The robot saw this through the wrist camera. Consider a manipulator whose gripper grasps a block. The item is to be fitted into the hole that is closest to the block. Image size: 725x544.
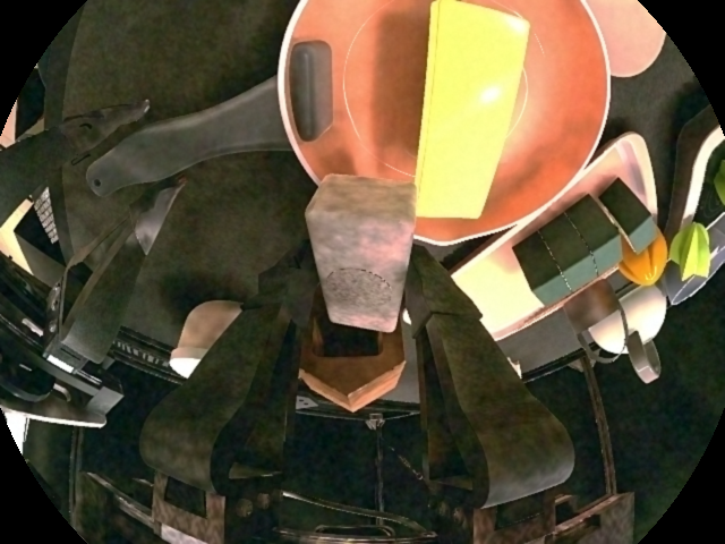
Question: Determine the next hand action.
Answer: Twist the block 13 deg anticlockwise, as seen from its tail end. Move the block 9 mm to the left and 11 mm toward the viewer. Then slide it straight in.
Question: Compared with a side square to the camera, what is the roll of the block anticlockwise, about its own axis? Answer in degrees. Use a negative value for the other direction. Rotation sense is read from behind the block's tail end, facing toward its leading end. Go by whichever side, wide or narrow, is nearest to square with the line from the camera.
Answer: -12
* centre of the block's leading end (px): (365, 309)
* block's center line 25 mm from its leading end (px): (365, 277)
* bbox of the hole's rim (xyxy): [311, 310, 383, 357]
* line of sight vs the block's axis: 30 deg
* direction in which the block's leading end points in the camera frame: [0.01, 0.61, 0.79]
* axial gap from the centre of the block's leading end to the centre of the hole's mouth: 1 mm
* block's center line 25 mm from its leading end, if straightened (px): (365, 276)
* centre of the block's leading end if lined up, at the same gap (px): (347, 332)
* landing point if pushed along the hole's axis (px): (365, 310)
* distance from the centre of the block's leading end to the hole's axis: 14 mm
